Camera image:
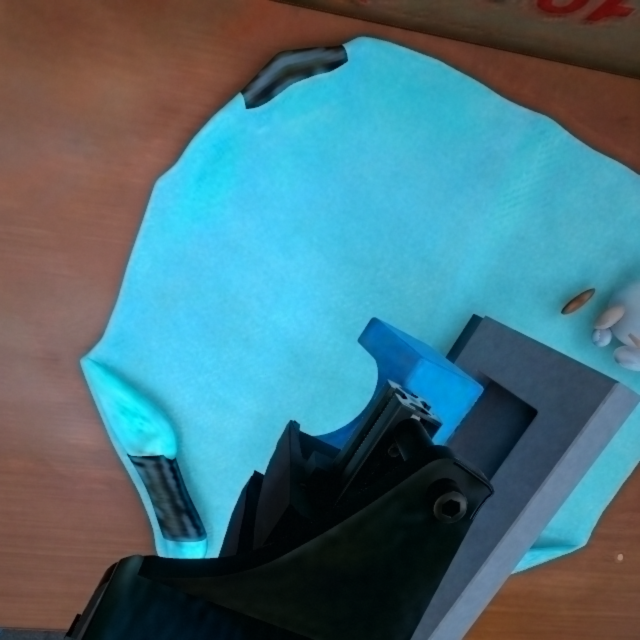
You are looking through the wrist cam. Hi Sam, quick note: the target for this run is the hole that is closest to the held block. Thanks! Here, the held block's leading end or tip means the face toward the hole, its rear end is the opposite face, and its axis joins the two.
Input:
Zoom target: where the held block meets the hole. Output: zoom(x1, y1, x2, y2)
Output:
zoom(260, 290, 610, 640)
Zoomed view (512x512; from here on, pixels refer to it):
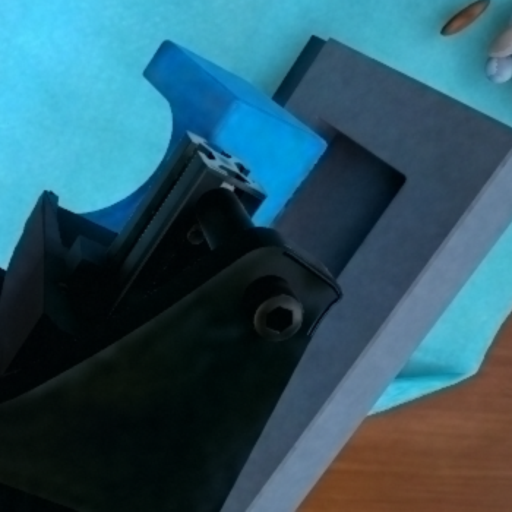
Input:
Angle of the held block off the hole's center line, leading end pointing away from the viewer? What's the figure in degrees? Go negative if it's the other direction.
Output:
3
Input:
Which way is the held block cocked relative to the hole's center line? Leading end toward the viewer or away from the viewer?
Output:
Away
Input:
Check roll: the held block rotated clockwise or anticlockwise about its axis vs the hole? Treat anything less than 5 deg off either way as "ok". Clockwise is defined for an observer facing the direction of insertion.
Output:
ok
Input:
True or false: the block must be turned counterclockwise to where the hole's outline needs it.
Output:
True
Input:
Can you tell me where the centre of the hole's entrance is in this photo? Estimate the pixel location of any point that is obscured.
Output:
(290, 242)
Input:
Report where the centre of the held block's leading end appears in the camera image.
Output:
(212, 211)
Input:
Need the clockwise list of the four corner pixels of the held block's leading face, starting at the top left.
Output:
(248, 80), (331, 145), (173, 357), (120, 264)
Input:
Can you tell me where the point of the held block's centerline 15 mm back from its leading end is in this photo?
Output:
(168, 196)
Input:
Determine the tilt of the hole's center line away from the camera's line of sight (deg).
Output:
39 deg
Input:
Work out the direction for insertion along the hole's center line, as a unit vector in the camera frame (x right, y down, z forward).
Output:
[0.80, 0.38, 0.47]
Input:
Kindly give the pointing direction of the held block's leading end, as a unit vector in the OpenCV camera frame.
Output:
[0.77, 0.38, 0.52]
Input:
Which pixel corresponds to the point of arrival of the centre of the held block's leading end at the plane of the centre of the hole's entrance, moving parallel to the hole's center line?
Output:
(290, 239)
